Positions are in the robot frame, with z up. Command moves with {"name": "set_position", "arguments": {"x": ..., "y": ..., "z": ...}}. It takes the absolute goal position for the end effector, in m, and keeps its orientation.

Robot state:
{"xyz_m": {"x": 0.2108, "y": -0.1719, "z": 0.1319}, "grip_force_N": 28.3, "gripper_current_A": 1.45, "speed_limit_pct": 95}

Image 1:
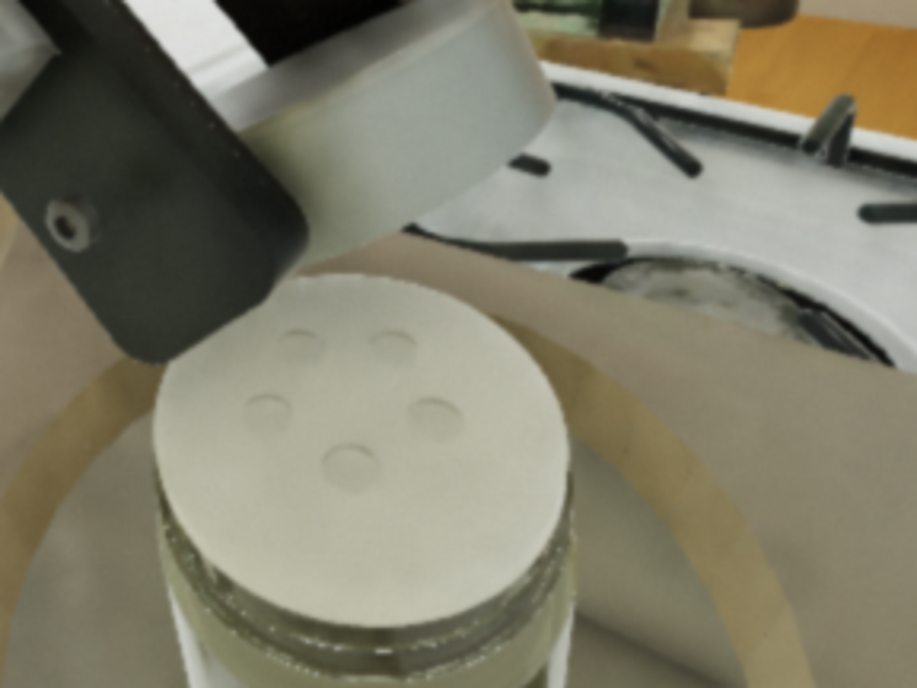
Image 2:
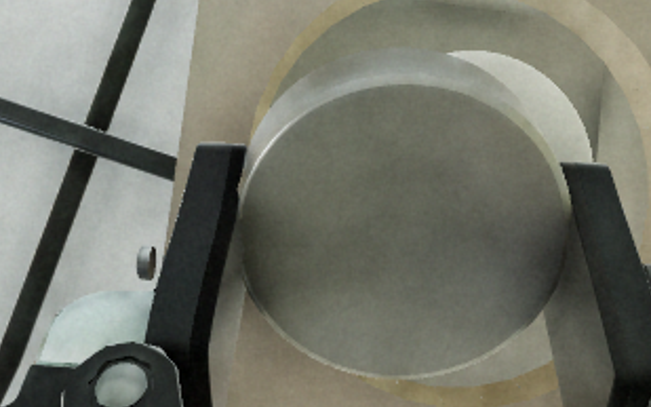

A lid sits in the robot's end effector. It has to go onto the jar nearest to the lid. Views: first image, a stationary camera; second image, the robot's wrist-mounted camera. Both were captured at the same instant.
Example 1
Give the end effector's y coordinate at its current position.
-0.1719
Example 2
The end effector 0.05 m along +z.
{"name": "set_position", "arguments": {"x": 0.2108, "y": -0.1719, "z": 0.1819}}
